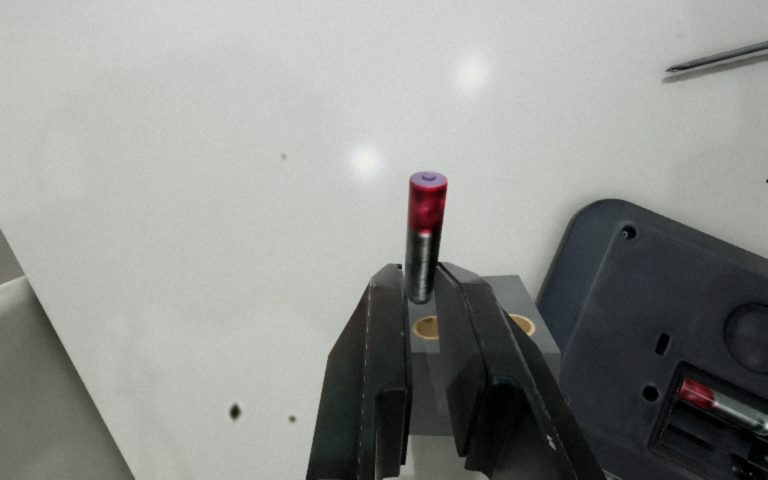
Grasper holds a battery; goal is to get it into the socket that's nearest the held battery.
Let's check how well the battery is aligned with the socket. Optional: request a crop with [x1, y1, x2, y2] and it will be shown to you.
[320, 180, 520, 380]
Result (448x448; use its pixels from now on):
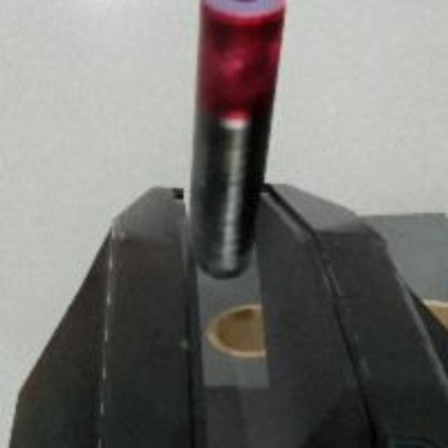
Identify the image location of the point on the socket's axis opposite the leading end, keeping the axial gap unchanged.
[245, 255]
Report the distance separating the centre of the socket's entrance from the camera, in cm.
12.2 cm
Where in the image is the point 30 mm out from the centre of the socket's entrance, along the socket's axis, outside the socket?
[236, 153]
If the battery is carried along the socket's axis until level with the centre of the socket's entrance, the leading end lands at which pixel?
[227, 331]
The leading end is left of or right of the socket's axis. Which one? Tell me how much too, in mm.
3.7 mm left
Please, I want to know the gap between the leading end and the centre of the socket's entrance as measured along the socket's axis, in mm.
13.2
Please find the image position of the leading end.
[220, 257]
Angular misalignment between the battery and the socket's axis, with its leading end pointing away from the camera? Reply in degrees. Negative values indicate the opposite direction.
16
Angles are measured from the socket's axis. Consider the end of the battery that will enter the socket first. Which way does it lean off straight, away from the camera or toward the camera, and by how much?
Away from the camera, 16°
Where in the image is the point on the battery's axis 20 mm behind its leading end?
[229, 152]
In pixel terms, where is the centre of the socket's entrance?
[250, 329]
